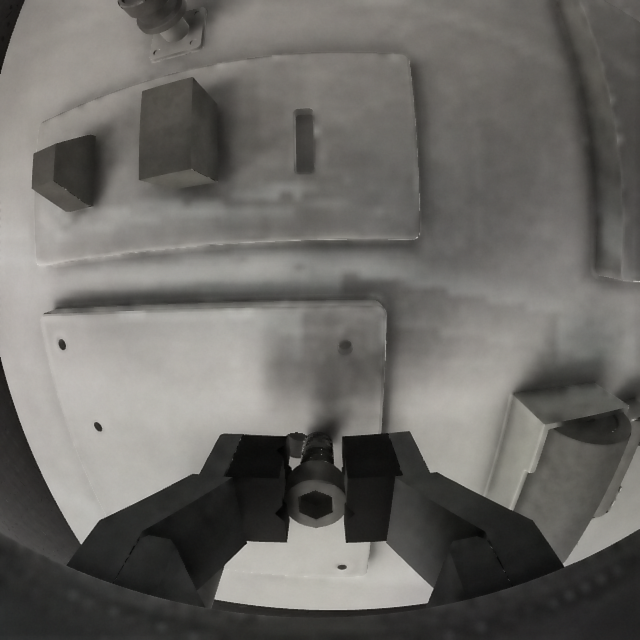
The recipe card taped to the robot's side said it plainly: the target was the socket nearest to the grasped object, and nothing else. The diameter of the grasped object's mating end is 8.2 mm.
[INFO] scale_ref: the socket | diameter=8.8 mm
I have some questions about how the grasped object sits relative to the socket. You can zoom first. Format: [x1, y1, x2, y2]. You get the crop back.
[250, 370, 410, 530]
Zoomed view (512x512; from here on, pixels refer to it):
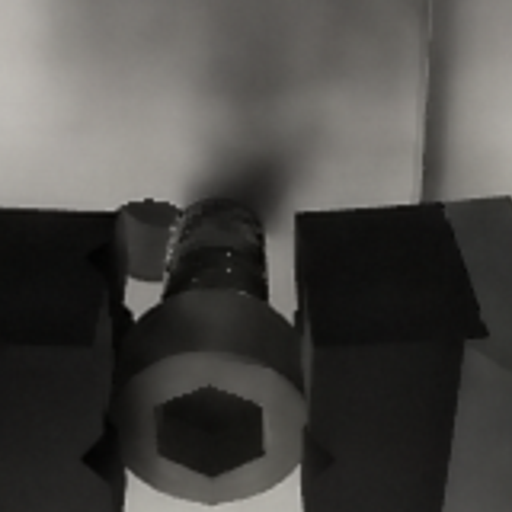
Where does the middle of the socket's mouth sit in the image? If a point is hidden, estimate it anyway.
(152, 243)
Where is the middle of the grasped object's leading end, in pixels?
(217, 236)
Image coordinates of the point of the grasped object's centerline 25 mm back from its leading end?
(211, 403)
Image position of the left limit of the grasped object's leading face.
(169, 231)
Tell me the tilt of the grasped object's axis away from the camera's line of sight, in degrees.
27°
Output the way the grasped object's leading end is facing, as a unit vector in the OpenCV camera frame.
[0.01, -0.09, 1.00]
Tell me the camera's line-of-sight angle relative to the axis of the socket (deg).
36°
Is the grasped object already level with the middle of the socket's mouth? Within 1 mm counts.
yes
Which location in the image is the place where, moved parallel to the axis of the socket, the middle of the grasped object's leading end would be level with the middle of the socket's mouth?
(217, 231)
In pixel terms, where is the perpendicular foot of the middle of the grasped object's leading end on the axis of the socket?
(151, 248)
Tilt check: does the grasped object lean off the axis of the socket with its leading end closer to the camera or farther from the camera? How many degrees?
farther, 8°
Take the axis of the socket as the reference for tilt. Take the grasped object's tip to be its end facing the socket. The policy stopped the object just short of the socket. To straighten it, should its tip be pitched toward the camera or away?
Its tip should be pitched toward the camera.
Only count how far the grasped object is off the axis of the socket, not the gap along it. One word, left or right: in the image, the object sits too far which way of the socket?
right
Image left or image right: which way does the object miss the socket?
Image right
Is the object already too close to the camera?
Yes
